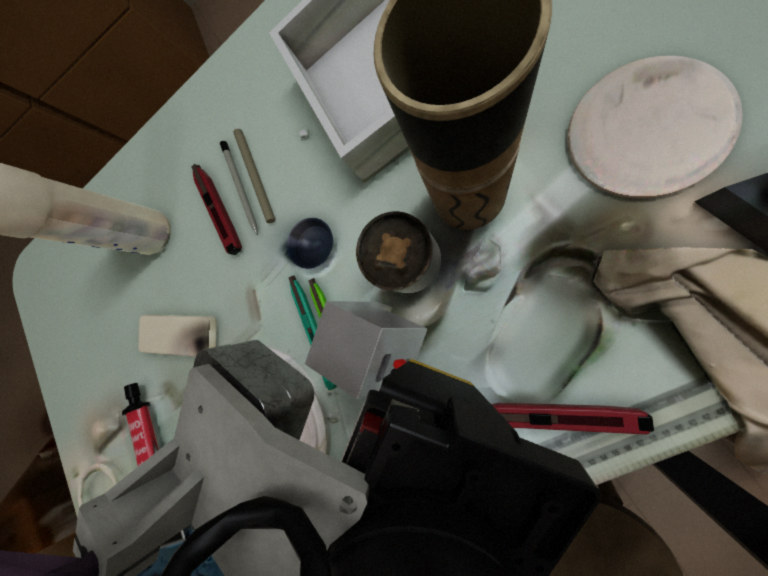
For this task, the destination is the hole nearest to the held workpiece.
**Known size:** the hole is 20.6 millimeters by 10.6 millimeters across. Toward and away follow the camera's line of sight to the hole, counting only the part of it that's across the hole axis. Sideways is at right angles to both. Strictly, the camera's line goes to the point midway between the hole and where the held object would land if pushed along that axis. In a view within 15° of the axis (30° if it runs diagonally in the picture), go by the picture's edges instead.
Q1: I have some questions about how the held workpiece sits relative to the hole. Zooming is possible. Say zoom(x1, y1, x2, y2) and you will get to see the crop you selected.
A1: zoom(350, 300, 450, 400)
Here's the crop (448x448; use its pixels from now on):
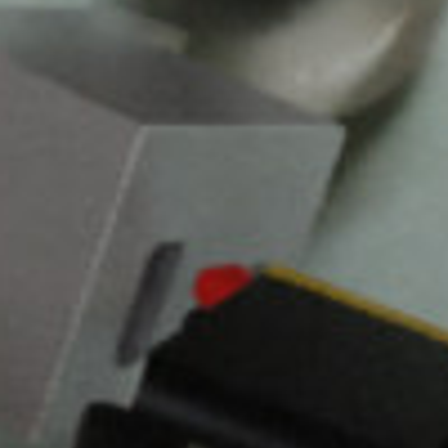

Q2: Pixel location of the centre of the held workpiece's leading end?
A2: (195, 314)

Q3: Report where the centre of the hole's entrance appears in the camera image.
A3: (148, 305)

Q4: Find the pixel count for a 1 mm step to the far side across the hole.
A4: 2.8

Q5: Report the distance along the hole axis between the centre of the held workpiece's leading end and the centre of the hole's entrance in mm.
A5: 7 mm

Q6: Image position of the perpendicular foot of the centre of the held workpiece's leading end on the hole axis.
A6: (184, 325)

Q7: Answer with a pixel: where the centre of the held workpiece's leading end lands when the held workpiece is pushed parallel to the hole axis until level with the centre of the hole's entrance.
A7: (160, 294)

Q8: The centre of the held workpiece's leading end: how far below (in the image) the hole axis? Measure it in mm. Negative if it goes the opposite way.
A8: -2

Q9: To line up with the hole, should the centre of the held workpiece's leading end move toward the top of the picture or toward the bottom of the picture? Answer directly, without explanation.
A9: down

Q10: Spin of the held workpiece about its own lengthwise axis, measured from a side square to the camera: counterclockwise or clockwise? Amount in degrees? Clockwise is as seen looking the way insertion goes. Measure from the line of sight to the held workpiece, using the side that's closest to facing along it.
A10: 31.5 degrees counterclockwise

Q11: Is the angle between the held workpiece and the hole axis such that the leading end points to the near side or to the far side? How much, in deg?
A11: 9.6 degrees to the far side

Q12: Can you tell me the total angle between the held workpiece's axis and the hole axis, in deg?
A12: 14.8
